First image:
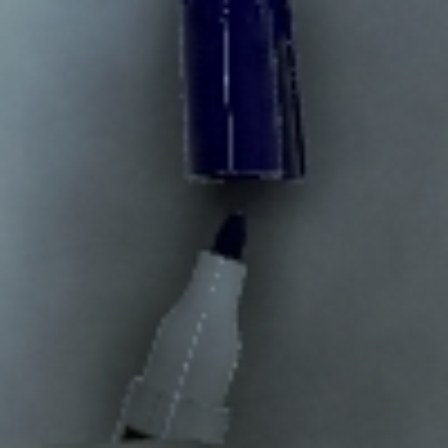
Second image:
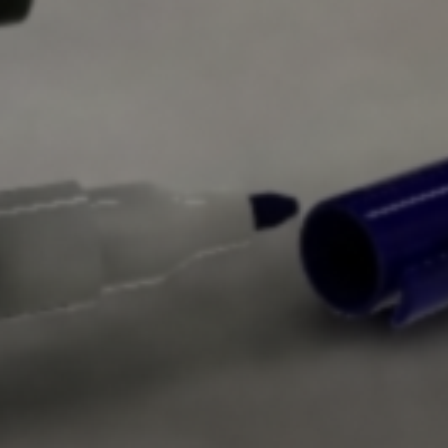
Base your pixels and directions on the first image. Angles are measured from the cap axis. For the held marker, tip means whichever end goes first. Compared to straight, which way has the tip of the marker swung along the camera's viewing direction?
Away from the camera

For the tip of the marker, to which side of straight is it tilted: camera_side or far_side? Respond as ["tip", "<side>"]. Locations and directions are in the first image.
["tip", "far_side"]

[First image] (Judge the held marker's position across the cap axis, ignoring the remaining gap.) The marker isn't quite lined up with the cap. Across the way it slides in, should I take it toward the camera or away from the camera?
away

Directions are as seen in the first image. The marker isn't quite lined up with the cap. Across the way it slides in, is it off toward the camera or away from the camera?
toward

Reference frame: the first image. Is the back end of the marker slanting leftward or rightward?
It slants leftward.

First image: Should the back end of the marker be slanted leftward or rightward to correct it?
It should be slanted rightward.
